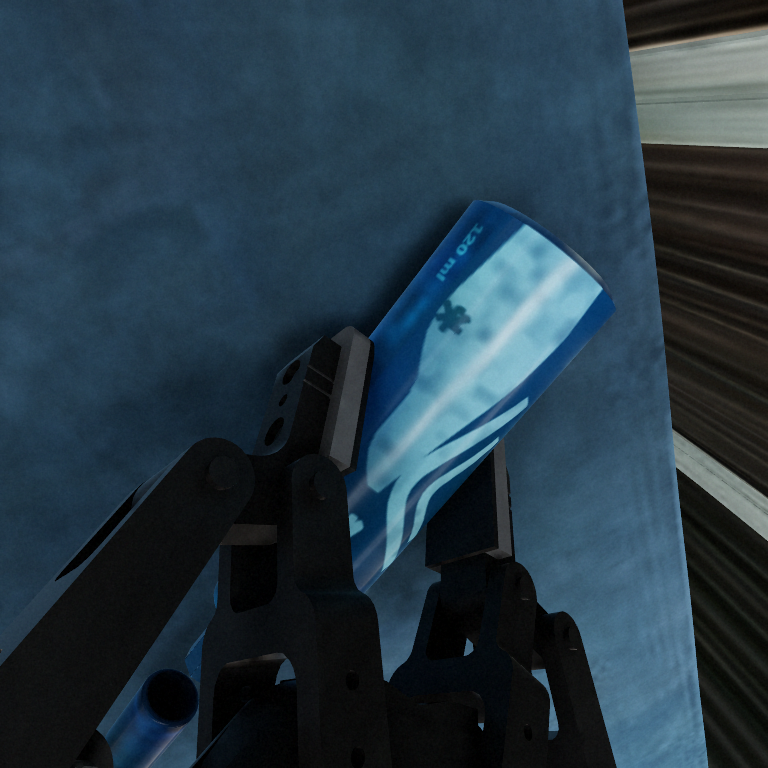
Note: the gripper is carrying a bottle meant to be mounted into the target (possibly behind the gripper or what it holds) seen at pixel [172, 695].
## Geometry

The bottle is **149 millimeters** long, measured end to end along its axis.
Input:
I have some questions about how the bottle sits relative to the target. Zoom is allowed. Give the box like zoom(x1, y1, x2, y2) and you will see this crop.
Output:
zoom(120, 610, 270, 760)
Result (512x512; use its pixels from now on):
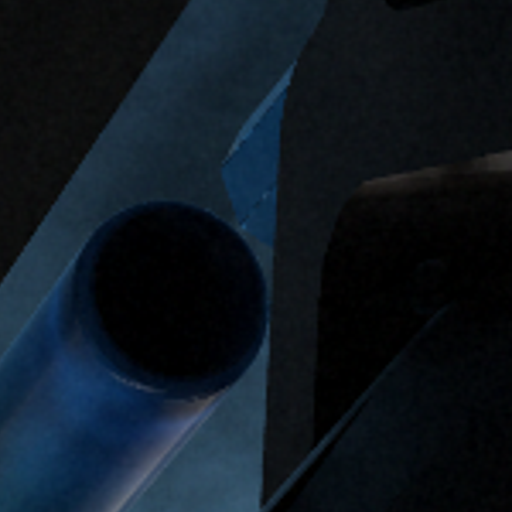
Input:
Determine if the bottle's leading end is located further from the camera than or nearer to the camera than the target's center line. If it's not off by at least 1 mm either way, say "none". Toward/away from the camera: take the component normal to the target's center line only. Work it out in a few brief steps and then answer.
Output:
Leading end at x=294, y=186, target at x=178, y=290
Gap along the axis ≈ 14.0 mm
Pushed straight in, it lands at x=209, y=292
Its miss has a component of 18.3 px further from the camera
Scale that way ≈ 10.31 px/mm
Offset = 18.3 / 10.31 = 1.8 mm
Answer: further
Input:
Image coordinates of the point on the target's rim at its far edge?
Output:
x=226, y=231
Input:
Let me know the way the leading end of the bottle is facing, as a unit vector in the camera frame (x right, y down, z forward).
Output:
[-0.61, 0.77, 0.20]
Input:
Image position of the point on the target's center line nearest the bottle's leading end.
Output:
x=263, y=182
